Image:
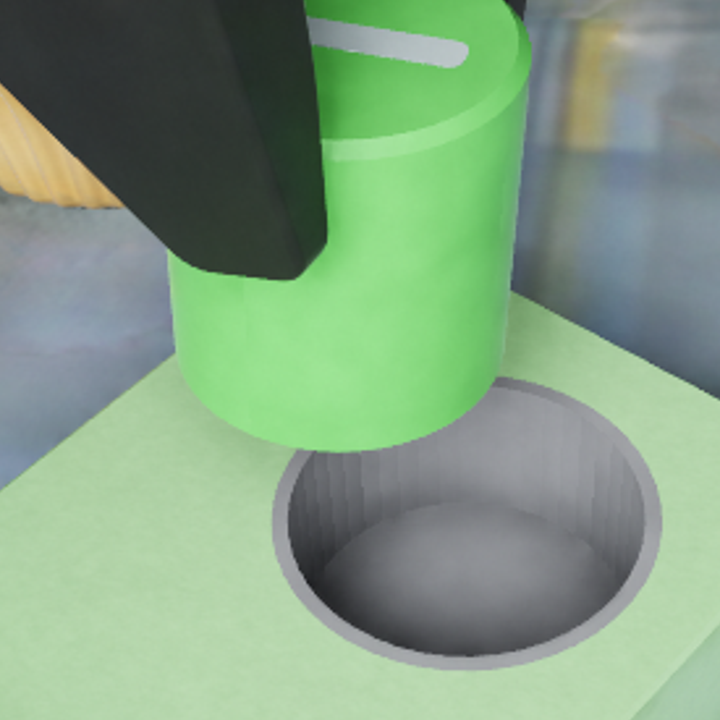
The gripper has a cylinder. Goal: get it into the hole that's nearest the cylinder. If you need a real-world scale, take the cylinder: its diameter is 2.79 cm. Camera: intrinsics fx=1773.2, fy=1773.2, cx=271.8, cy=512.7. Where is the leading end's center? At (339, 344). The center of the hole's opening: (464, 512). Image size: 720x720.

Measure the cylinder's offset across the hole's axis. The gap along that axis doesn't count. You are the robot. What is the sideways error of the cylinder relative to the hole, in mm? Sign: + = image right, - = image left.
-10.2 mm

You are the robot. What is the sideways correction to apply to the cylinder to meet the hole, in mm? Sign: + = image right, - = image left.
+10.2 mm

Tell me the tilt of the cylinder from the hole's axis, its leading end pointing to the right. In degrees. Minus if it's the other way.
-4

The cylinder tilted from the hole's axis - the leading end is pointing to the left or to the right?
left

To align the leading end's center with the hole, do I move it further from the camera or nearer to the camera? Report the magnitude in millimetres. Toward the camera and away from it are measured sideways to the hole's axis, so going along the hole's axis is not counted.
nearer, 6.0 mm

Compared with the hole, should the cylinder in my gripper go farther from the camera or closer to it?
It should go closer to the camera.

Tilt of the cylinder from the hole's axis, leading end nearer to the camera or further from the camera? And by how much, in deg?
nearer, 3°

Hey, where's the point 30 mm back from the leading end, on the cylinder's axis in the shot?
(340, 36)

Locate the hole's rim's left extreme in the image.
(287, 520)

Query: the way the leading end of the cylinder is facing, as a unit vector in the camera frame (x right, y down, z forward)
[0.03, 0.68, 0.73]

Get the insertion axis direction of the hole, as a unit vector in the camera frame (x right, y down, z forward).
[0.09, 0.65, 0.76]

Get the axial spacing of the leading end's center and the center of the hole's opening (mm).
16.0 mm

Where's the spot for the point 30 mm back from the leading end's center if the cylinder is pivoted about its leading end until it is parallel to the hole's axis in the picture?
(314, 47)

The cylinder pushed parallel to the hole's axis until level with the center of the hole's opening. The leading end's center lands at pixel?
(349, 468)
